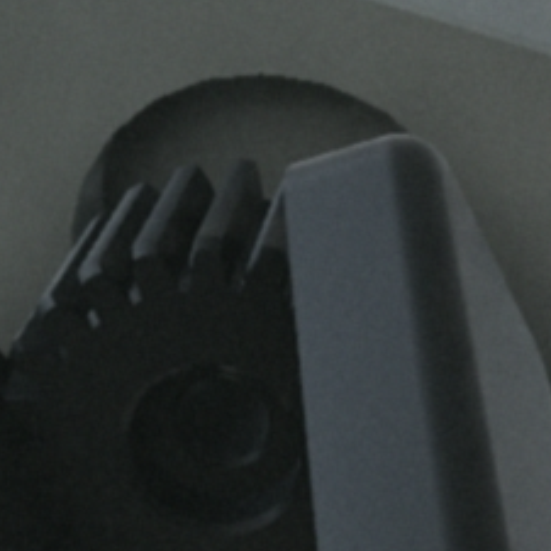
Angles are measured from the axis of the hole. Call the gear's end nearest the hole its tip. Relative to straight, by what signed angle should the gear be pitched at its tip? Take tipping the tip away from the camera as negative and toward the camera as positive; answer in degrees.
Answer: +5°
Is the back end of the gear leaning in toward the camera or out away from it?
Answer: toward
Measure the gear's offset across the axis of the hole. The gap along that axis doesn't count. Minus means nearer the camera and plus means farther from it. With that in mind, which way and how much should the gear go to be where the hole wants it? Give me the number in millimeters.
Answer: -1.6 mm
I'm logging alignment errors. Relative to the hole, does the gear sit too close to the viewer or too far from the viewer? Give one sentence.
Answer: It sits too far from the viewer.
